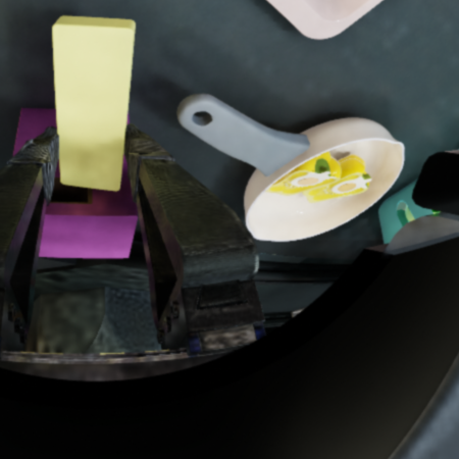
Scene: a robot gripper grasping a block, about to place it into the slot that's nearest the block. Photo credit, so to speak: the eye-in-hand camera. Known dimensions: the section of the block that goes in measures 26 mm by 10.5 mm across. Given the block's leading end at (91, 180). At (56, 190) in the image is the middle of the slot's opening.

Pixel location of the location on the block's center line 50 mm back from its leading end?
(92, 86)

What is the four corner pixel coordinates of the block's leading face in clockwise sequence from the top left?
(65, 169), (121, 175), (119, 192), (60, 185)

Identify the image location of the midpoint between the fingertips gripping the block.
(91, 130)

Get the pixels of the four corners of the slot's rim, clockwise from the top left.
(26, 177), (88, 179), (88, 202), (23, 200)

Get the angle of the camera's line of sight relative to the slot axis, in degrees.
34°

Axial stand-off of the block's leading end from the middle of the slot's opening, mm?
2 mm

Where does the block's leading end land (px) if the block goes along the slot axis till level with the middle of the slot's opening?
(91, 182)

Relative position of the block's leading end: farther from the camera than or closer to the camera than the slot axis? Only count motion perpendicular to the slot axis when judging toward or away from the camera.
Farther

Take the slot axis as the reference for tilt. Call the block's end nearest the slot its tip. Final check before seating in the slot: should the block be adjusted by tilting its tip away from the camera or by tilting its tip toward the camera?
It should be adjusted by tilting its tip 7° away from the camera.

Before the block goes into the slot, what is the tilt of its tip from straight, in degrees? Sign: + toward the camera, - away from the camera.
+7°

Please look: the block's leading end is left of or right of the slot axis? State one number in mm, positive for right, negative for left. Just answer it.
+15

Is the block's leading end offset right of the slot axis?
Yes

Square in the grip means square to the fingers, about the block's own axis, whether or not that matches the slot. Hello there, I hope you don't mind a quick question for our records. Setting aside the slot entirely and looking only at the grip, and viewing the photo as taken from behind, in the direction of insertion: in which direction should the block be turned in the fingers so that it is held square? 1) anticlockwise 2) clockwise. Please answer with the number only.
1

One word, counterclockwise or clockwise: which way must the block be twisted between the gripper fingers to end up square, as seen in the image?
counterclockwise

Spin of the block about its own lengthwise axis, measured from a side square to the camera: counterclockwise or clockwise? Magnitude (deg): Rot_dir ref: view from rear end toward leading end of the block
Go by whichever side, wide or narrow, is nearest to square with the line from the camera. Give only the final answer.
Clockwise, 9°

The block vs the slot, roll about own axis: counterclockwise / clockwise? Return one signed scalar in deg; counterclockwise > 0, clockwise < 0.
-9

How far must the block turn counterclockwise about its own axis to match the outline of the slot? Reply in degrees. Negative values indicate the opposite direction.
+9
